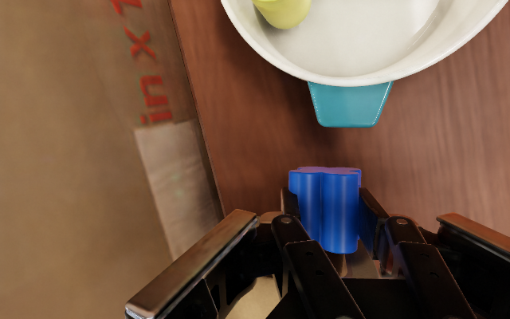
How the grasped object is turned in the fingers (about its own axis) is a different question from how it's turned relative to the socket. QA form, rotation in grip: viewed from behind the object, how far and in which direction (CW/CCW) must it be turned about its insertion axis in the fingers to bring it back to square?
19° CCW
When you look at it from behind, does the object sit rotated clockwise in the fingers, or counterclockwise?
clockwise
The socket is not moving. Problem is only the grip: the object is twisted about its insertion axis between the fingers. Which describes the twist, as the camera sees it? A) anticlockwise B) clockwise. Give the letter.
B
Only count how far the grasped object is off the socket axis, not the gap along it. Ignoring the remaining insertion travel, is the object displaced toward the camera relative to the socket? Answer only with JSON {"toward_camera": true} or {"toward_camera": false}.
{"toward_camera": false}
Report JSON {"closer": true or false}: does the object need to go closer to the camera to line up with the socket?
{"closer": true}
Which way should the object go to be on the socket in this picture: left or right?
left
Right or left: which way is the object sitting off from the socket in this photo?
right
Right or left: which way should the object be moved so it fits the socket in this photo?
left
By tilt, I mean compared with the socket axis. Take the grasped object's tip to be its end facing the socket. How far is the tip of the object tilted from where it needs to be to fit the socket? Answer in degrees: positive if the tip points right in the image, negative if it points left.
+5°
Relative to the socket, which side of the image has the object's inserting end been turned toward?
Right
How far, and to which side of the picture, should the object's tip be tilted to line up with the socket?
5° to the left
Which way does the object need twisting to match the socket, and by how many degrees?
Counterclockwise, 11°
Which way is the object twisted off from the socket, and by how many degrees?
Clockwise, 11°
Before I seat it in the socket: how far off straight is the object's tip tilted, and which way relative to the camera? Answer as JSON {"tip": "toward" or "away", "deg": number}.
{"tip": "toward", "deg": 8}
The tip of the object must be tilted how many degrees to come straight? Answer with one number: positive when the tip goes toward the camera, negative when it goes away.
-8°
